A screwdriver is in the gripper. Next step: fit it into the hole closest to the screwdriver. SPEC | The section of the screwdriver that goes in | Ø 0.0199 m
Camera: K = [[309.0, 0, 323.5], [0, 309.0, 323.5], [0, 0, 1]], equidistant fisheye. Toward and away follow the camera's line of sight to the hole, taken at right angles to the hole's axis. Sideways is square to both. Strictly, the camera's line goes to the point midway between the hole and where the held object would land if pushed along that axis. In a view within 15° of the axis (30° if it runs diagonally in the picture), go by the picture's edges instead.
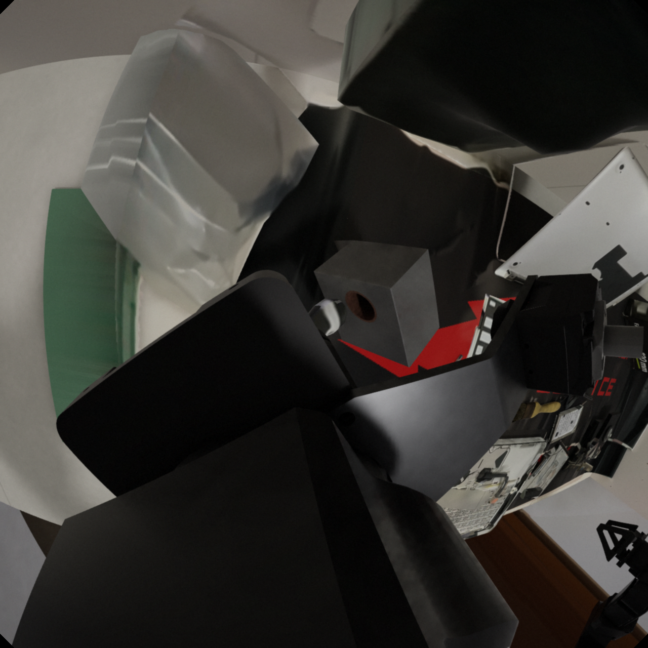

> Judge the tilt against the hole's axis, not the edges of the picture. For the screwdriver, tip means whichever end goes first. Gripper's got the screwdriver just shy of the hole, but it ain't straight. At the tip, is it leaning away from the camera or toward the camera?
Away
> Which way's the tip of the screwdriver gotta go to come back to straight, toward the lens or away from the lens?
Toward
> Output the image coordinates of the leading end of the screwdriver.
(338, 308)
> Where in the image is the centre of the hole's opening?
(360, 306)
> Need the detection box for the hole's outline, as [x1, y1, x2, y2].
[347, 292, 374, 320]
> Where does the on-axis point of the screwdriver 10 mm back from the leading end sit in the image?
(327, 316)
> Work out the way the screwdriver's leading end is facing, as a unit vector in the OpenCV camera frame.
[0.68, -0.53, 0.50]
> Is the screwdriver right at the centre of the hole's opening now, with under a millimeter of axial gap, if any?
no
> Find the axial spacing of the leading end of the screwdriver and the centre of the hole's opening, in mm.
12.5
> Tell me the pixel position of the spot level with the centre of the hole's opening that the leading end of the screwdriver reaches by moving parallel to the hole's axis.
(351, 296)
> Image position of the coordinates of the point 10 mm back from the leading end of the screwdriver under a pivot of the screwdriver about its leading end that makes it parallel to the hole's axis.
(328, 318)
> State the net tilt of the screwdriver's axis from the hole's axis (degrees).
7
